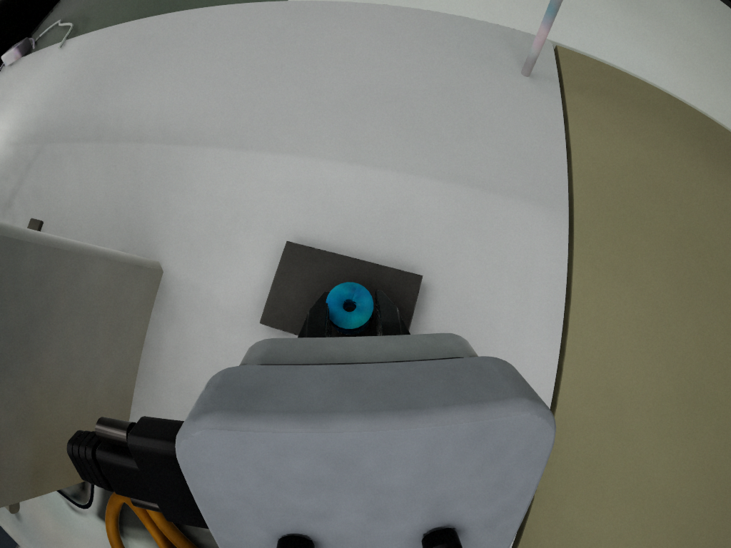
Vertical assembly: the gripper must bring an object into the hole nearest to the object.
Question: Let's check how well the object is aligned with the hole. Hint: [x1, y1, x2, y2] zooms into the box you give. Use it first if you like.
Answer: [320, 260, 420, 360]
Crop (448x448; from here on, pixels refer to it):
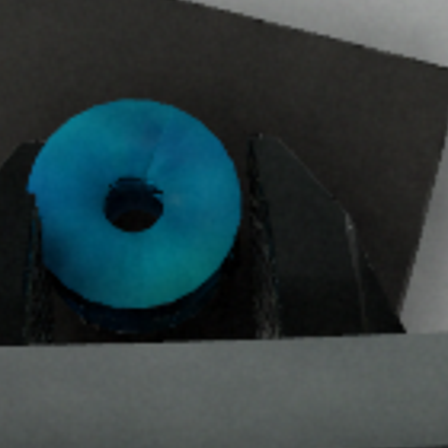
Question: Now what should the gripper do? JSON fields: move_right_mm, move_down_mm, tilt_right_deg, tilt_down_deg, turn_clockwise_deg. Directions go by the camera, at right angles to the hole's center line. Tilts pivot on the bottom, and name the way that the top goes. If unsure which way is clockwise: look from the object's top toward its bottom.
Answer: {"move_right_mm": 0.1, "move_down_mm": -0.1, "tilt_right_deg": -3, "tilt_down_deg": 4, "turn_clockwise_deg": 0}
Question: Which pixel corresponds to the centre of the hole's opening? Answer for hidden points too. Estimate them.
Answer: (144, 248)
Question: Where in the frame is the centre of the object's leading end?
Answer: (136, 237)
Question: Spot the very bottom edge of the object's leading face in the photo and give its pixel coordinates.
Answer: (135, 333)
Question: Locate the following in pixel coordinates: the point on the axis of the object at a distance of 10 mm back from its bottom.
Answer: (134, 216)
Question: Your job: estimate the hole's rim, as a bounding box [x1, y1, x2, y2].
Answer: [49, 154, 240, 342]
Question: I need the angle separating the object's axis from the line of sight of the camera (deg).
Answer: 12°
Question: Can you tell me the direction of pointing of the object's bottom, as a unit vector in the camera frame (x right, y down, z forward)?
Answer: [-0.02, 0.31, 0.95]
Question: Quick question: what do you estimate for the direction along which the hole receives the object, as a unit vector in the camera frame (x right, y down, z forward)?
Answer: [0.04, 0.25, 0.97]
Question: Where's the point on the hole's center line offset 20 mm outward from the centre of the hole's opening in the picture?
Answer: (128, 220)
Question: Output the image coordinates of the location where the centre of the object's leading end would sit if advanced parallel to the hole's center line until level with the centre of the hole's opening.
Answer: (143, 249)
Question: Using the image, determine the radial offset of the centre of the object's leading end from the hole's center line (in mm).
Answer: 0.2 mm
